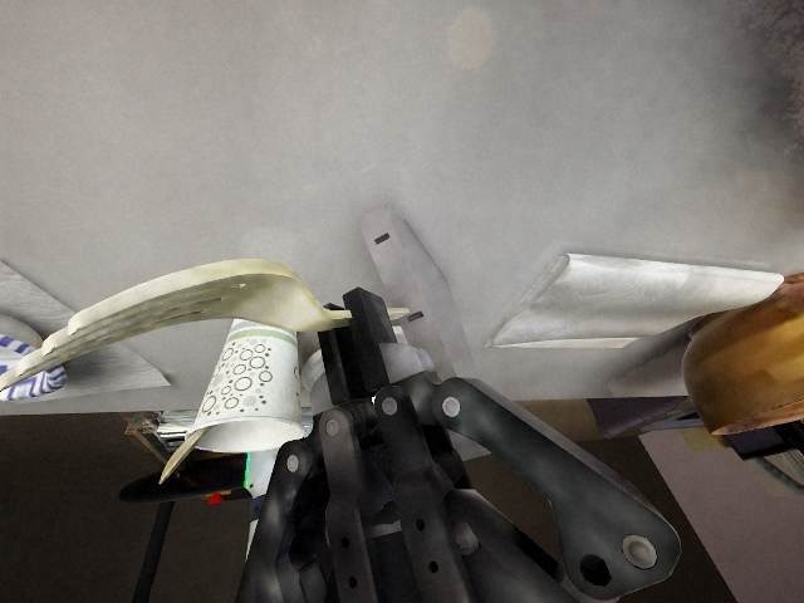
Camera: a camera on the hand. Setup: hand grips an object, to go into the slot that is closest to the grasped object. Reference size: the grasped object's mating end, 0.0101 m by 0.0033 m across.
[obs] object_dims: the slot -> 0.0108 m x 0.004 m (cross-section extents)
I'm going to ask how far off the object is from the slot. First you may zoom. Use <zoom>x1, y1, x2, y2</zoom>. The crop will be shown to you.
<zoom>340, 260, 470, 390</zoom>
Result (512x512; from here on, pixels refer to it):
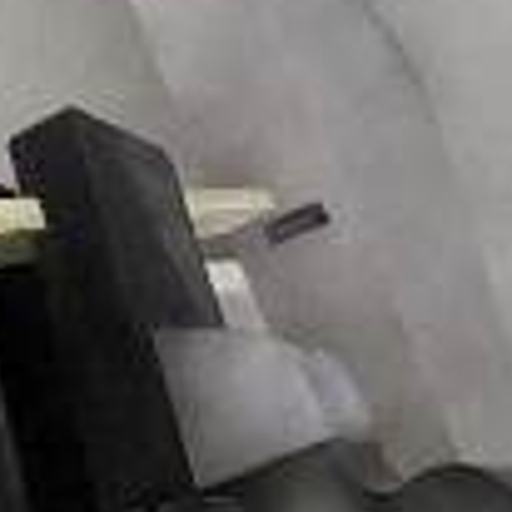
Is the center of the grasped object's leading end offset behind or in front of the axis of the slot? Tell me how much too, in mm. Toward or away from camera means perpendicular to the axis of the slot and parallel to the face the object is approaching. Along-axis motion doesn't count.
behind, 4 mm
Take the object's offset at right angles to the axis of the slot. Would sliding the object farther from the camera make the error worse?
Yes
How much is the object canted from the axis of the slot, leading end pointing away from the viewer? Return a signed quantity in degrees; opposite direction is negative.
+1.1
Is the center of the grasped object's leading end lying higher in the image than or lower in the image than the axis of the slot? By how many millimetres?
higher, 3 mm
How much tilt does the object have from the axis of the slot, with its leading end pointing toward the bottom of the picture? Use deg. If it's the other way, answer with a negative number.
+0.5
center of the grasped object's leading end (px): [244, 211]
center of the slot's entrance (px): [294, 223]
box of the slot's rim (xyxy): [260, 198, 329, 247]
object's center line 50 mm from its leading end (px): [105, 224]
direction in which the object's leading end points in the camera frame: [0.31, 0.01, 0.95]
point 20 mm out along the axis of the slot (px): [254, 230]
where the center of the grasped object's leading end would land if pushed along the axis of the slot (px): [269, 208]
